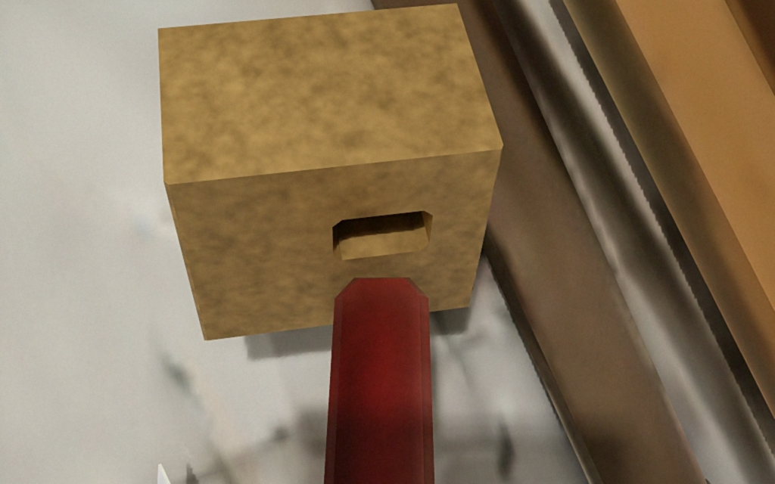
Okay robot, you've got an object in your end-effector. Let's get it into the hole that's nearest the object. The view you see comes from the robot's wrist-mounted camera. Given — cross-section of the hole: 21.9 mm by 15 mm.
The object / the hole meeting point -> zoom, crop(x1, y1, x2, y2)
crop(120, 4, 600, 484)
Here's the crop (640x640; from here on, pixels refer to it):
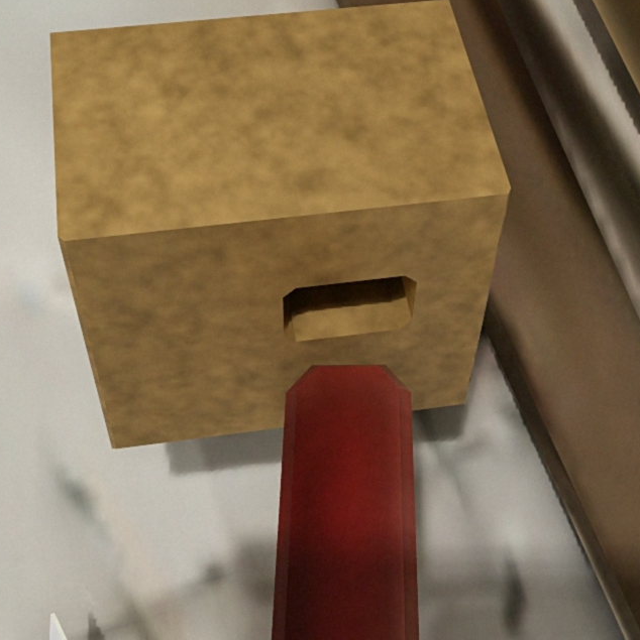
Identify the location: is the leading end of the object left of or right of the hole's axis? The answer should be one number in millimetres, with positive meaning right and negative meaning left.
-2
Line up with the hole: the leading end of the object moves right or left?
Right
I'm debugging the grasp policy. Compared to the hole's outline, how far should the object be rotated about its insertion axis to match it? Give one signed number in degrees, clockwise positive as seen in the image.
2.5°
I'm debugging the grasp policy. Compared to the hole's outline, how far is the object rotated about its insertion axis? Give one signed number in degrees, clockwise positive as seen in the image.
-2.5°
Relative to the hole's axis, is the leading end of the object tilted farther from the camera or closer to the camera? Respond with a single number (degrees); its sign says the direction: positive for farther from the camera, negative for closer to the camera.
+8.9
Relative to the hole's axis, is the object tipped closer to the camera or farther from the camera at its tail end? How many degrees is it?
Closer, 8.9 deg
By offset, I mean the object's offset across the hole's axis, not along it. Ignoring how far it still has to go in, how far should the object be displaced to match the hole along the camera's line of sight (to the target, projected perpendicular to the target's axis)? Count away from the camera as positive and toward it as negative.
-14 mm
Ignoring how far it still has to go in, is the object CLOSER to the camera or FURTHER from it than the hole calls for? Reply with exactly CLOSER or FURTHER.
FURTHER
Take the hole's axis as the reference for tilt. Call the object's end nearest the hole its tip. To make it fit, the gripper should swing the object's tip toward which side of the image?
Left
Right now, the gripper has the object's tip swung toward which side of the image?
Right
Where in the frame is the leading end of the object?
[349, 383]
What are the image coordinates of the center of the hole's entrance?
[349, 309]
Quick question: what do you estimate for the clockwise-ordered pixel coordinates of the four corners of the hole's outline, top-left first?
[282, 289], [417, 274], [411, 327], [283, 343]
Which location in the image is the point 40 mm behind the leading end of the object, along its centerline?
[344, 589]
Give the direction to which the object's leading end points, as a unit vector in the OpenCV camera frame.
[0.01, -0.73, 0.68]
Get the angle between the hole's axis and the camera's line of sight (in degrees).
54.7 deg
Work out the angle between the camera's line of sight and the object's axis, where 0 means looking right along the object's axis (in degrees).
50.1 deg
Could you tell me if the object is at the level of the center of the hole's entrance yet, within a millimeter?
No
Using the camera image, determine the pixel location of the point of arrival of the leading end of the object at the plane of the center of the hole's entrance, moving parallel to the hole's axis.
[344, 357]
